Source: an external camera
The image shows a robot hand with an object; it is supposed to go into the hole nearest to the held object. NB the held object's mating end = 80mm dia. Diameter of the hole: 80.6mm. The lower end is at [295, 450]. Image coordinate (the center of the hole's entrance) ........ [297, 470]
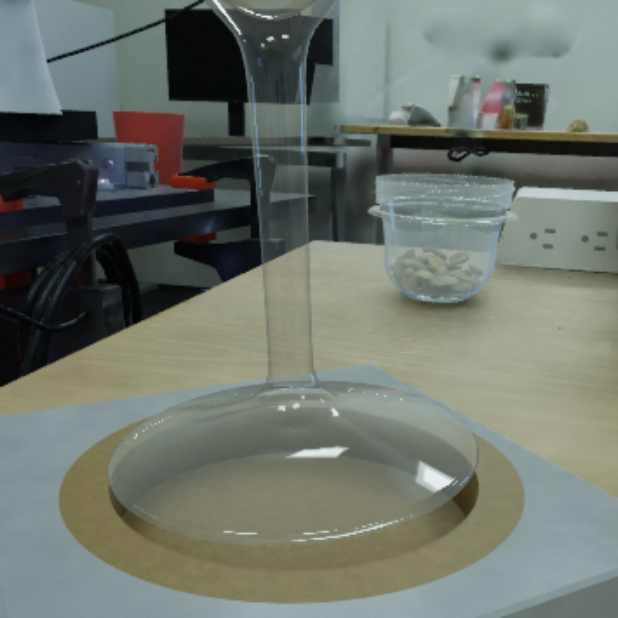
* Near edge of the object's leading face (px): [295, 547]
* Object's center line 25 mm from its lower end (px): [290, 342]
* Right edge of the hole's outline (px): [474, 470]
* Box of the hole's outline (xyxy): [108, 407, 478, 570]
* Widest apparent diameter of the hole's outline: 369 px
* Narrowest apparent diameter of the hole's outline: 163 px
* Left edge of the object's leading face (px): [112, 459]
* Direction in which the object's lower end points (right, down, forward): [0.02, 0.93, 0.36]
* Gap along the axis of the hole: 4.8 mm
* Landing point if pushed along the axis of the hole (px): [295, 470]

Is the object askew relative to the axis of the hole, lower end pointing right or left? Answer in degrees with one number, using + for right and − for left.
3

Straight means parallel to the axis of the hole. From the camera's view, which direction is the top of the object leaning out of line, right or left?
Left

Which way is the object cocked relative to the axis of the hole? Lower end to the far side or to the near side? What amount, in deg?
1° to the far side
